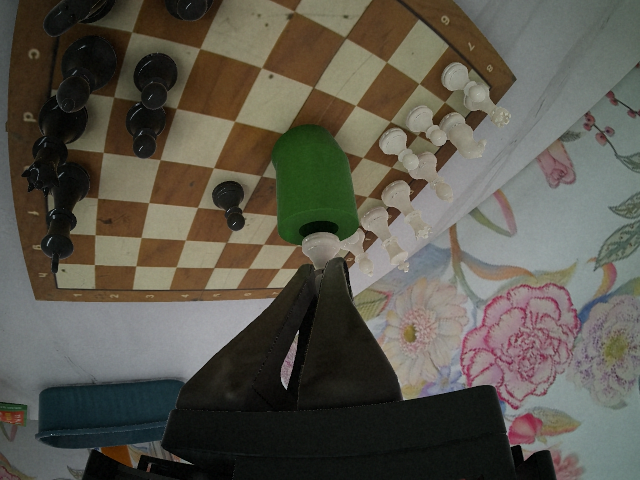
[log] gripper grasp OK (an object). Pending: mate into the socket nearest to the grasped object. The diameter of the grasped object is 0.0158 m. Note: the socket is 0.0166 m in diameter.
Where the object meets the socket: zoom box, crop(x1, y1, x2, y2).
crop(270, 210, 370, 310)
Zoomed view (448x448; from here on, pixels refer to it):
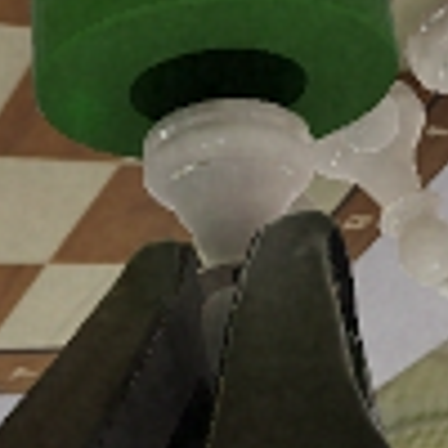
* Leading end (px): x=226, y=140
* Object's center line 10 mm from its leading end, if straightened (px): x=236, y=240
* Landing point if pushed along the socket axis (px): x=223, y=109
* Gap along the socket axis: 3 mm
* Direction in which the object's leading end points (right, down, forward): [-0.07, -0.86, 0.50]
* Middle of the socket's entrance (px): x=218, y=90
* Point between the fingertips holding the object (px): x=242, y=274
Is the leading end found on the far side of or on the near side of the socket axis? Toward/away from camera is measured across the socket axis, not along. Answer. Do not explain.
Far side
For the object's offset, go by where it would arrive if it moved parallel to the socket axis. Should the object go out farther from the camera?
No
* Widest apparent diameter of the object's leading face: 168 px
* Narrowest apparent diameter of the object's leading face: 83 px
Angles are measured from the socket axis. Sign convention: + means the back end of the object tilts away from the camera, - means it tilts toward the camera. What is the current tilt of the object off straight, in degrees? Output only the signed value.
-5.9
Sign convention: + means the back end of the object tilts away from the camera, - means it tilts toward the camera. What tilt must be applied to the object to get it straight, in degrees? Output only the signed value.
+5.9
